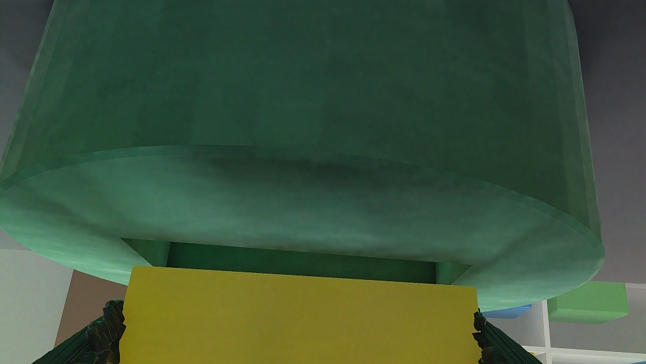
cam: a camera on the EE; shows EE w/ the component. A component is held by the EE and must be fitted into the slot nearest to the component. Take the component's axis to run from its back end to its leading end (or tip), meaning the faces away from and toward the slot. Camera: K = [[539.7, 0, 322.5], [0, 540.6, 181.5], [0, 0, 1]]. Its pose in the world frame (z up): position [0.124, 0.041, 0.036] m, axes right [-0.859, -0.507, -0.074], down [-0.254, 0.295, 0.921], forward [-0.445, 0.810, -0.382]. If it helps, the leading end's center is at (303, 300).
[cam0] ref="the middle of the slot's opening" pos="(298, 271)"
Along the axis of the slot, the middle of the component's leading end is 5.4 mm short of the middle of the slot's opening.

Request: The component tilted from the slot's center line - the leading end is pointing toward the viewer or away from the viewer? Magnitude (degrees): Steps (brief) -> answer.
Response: If it were straight, the component would be seen about 80° from end-on
It's seen about 71° from end-on
Its back end leans 80 - 71 = 9° toward the viewer, so its leading end points away from the viewer
Answer: Away, 9 deg
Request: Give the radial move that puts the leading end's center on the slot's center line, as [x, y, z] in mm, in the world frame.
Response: [1.8, 0.0, 0.0]
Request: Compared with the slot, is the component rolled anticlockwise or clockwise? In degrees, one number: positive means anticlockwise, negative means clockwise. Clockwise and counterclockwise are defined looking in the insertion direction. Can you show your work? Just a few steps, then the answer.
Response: Across its leading end, its midline runs from (151, 291) to (454, 310)
Matched to the slot, that would run from (152, 292) to (455, 308)
So it's rolled about 1° clockwise
Answer: -1
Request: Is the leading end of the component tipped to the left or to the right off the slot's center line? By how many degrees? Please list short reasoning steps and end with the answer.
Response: Leading end at (303, 300)
10 mm back along its center line: (300, 354)
If it were straight, that would be at (299, 355)
The difference has a component of 1.0 px to the right
At about 5.47 px/mm, that's 1.0 / 5.47 = 0.2 mm
Its back end leans asin(0.2 / 10) = 1° that way, so its leading end points to the left
Answer: Left, 1 deg
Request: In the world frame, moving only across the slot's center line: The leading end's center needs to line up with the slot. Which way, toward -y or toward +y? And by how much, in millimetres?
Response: 0.0 mm
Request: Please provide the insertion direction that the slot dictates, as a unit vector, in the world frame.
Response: [0.00, 0.00, -1.00]
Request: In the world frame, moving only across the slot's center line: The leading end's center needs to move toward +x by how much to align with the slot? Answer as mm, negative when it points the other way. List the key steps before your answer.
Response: Move to the right ≈ -1.6 mm, along [-0.89, -0.46, 0.00]
Move away from the viewer ≈ -0.8 mm, along [-0.46, 0.89, 0.00]
x: -1.6 × -0.89 + -0.8 × -0.46 = 1.8 mm
Answer: 1.8
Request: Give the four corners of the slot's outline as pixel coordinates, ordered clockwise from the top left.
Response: (119, 237), (473, 264), (436, 297), (164, 276)
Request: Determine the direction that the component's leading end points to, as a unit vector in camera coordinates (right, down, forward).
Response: [0.05, -0.86, 0.52]
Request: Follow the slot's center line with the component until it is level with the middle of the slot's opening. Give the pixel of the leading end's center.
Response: (306, 273)
